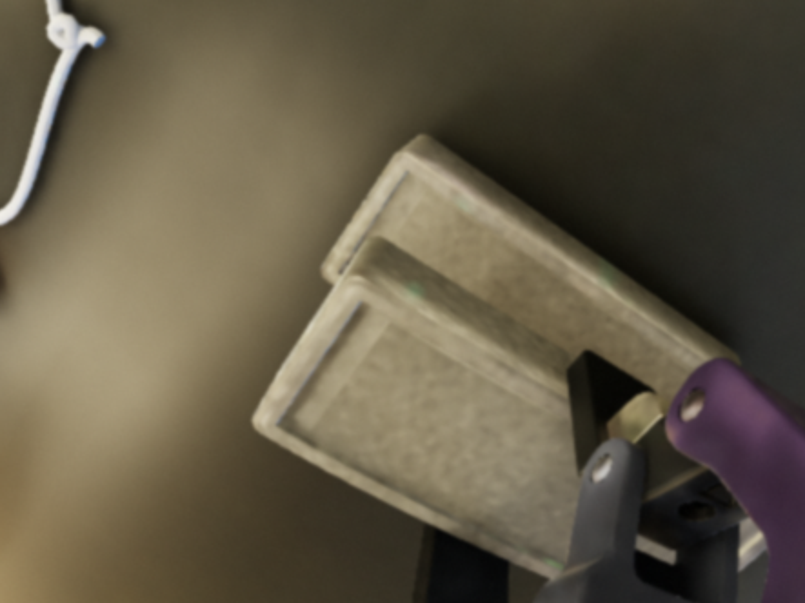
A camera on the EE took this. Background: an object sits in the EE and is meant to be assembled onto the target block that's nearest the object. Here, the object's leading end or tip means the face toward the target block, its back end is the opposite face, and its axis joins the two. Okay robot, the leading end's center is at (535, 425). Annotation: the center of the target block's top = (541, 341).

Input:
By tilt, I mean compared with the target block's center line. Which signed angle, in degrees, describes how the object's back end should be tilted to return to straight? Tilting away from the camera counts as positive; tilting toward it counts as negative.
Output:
+1.9°
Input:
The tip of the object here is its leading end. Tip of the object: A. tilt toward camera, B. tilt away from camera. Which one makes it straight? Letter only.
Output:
A
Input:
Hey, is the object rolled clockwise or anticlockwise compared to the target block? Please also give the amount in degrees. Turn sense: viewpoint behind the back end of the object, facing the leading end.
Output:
0.1° anticlockwise
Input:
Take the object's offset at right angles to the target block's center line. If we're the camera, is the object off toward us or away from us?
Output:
away from us
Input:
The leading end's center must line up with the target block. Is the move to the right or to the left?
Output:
left
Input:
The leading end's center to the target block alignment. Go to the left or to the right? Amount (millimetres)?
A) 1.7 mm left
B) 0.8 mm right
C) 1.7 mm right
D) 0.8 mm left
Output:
A
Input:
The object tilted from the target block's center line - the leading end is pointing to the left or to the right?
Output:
left
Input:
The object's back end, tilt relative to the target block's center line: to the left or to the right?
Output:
right
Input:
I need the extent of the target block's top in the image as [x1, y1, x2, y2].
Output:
[314, 144, 760, 491]
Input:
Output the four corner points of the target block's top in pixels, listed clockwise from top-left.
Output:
(399, 144), (760, 396), (651, 491), (314, 275)
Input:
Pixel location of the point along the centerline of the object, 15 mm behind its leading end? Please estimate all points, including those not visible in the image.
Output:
(538, 462)
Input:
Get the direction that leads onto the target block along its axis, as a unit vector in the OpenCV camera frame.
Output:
[0.16, -0.34, 0.93]
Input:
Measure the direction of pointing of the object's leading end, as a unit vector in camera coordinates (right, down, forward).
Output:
[0.02, -0.32, 0.95]
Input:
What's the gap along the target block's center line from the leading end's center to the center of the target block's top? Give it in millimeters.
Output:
25.1 mm
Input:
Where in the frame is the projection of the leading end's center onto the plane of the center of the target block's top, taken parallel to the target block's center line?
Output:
(543, 371)
